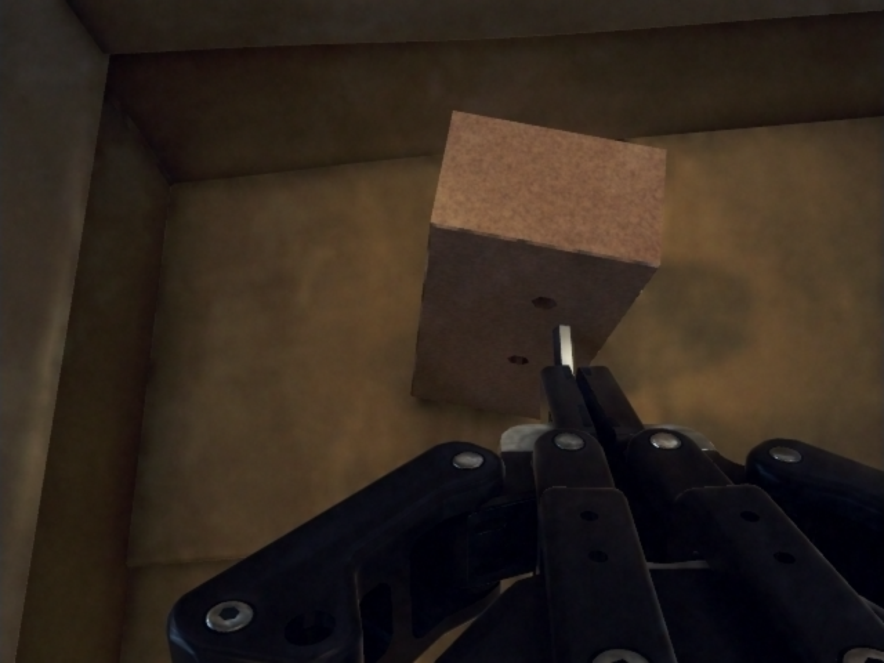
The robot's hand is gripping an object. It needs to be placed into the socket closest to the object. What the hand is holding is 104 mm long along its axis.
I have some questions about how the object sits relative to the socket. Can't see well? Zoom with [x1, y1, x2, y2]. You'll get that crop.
[510, 260, 650, 400]
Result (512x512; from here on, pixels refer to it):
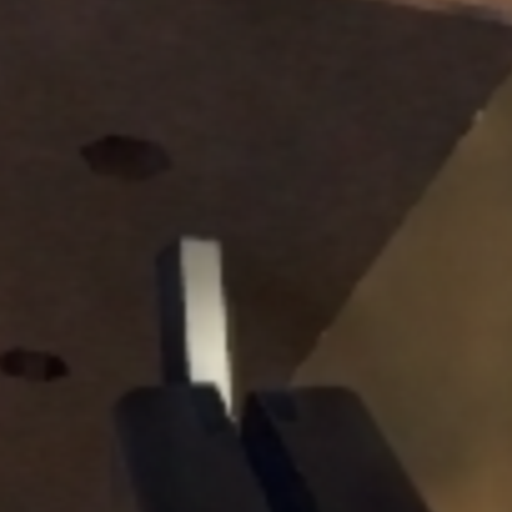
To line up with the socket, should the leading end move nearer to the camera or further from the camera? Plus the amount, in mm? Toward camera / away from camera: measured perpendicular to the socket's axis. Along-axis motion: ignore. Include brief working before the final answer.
Leading end at (192, 256), socket at (126, 158)
Gap along the axis ≈ 4.4 mm
Pushed straight in, it lands at (198, 201)
Its miss has a component of 35.4 px further from the camera
Scale that way ≈ 6.31 px/mm
Offset = 35.4 / 6.31 = 5.6 mm
Answer: nearer, 5.6 mm
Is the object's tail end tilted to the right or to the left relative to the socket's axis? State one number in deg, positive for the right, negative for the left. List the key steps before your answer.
Leading end at (192, 256)
10 mm back along its center line: (200, 370)
If it were straight, that would be at (178, 383)
The difference has a component of 19.9 px to the right
At about 14.44 px/mm, that's 19.9 / 14.44 = 1.4 mm
Its tail end leans asin(1.4 / 10) = 8° that way, so its leading end points to the left
Answer: +8
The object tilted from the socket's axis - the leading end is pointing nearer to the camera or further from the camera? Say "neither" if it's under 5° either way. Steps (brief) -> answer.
If it were straight, the object would be seen about 65° from end-on
It's seen about 53° from end-on
Its tail end leans 65 - 53 = 12° nearer to the camera, so its leading end points further from the camera
Answer: further
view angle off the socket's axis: 63°
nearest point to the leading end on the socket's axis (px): (119, 213)
